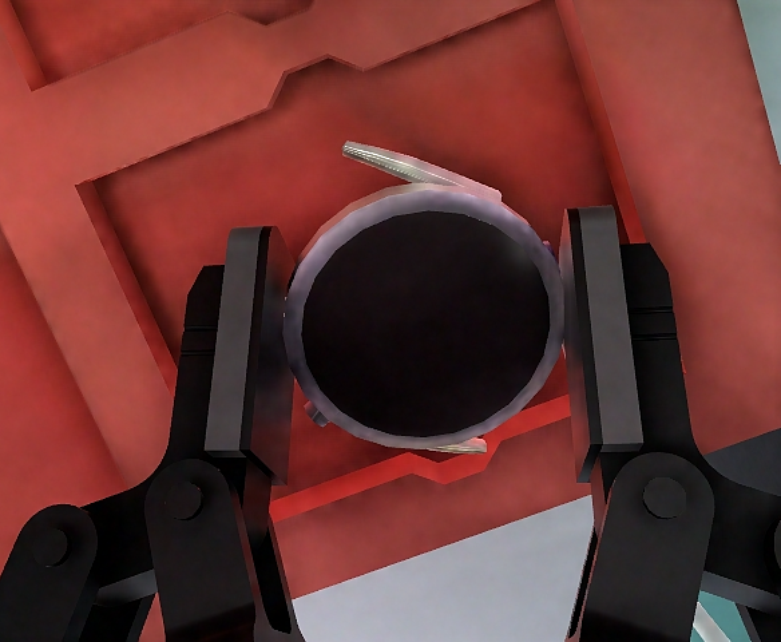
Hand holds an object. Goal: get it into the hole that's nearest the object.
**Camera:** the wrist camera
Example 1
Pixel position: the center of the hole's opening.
(389, 282)

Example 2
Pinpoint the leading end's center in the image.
(418, 305)

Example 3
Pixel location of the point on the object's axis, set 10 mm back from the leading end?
(426, 329)

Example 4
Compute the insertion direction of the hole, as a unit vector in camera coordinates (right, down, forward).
[-0.01, -0.23, 0.97]

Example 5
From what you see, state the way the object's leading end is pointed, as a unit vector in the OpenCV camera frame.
[-0.05, -0.42, 0.91]

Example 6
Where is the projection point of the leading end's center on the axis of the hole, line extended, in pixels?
(391, 291)

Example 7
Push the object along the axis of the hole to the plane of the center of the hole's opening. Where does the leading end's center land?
(414, 295)

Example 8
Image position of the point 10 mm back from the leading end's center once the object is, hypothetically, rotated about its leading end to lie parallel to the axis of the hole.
(423, 318)

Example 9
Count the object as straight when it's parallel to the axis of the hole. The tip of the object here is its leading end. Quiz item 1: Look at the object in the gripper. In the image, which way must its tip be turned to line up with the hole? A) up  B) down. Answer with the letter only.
B

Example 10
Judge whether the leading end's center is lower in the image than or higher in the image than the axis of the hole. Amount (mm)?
2.3 mm lower

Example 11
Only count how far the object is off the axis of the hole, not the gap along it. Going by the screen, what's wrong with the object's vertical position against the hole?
It's low
